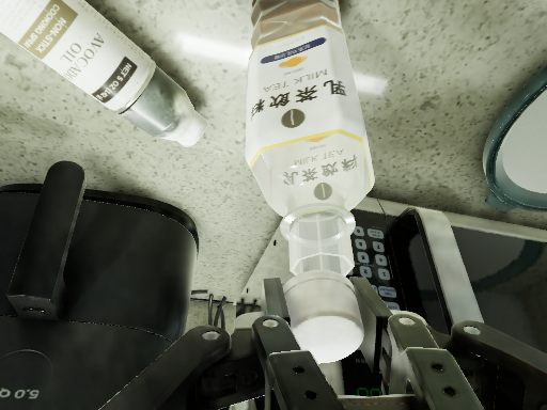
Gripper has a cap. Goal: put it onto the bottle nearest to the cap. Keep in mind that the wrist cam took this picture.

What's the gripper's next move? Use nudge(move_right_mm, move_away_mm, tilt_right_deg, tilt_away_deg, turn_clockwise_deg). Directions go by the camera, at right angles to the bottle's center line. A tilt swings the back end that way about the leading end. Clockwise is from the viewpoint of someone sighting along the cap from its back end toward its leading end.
nudge(3.3, -7.9, -4, 16, 0)

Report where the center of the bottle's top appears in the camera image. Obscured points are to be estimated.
(321, 268)

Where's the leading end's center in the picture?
(316, 295)

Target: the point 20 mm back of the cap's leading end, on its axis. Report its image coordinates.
(323, 336)

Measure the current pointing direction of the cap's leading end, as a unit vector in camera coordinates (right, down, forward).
[-0.05, -0.59, 0.80]

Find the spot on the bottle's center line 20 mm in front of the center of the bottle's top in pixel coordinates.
(326, 315)

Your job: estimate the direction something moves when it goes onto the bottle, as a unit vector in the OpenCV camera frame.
[-0.01, -0.79, 0.61]

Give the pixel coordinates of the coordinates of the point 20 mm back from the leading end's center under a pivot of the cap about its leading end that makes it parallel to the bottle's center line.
(320, 343)

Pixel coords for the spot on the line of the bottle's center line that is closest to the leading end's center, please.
(323, 286)

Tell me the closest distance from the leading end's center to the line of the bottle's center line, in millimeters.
8.5 mm
